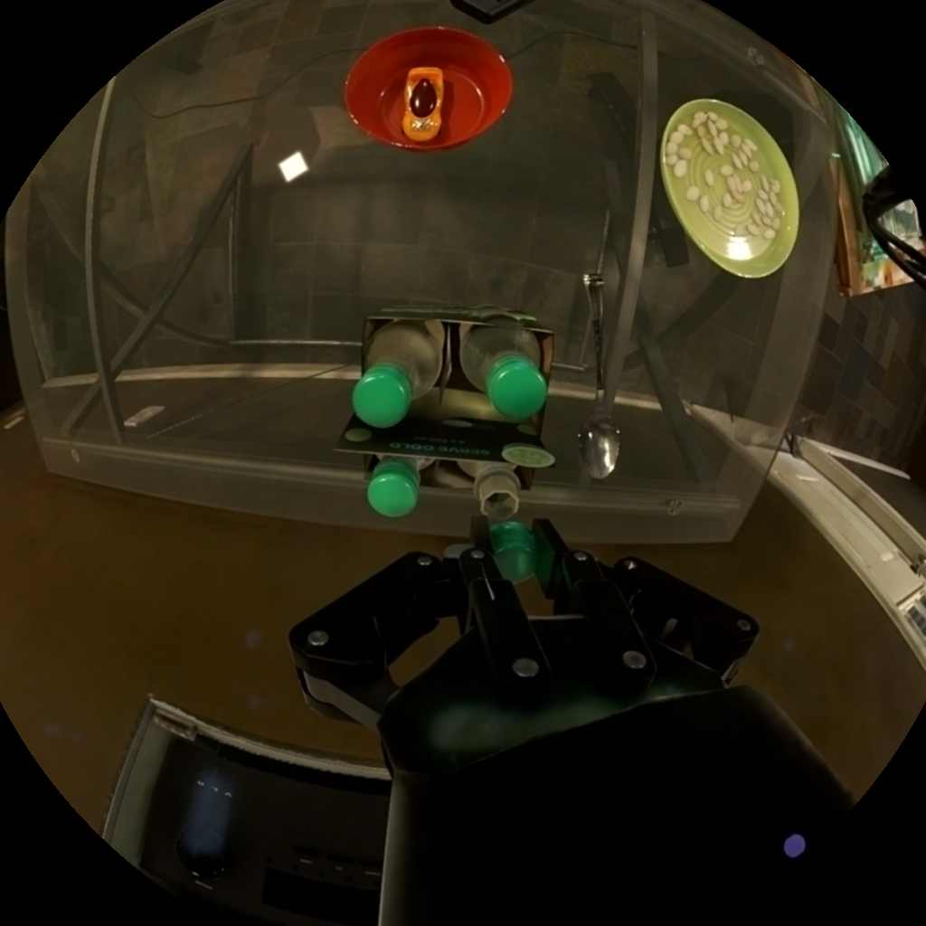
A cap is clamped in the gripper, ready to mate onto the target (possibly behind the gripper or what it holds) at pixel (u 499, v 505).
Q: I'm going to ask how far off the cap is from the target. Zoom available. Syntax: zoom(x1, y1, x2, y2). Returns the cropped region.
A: zoom(410, 450, 550, 590)
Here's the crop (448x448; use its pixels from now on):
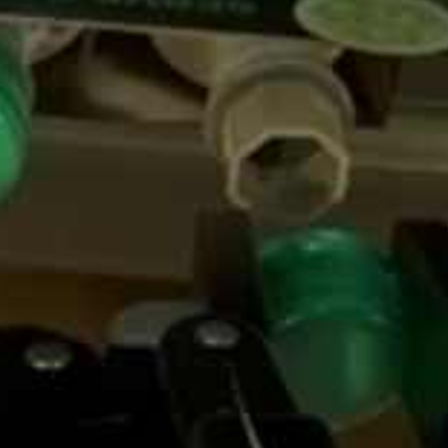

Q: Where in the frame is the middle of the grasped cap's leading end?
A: (312, 294)

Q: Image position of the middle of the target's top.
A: (288, 178)

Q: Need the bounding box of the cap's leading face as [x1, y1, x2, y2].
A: [227, 227, 395, 355]

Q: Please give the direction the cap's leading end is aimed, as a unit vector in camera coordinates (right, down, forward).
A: [-0.01, -0.48, 0.88]

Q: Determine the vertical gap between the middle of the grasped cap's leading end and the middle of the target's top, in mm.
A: 21 mm

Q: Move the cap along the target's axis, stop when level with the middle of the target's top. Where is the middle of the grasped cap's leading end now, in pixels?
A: (296, 206)

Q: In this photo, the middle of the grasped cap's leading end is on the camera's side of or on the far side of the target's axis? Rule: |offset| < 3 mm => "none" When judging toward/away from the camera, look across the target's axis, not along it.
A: far side

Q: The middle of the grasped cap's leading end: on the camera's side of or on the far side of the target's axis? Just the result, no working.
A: far side

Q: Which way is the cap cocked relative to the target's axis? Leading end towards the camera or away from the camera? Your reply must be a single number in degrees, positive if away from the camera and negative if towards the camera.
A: +2
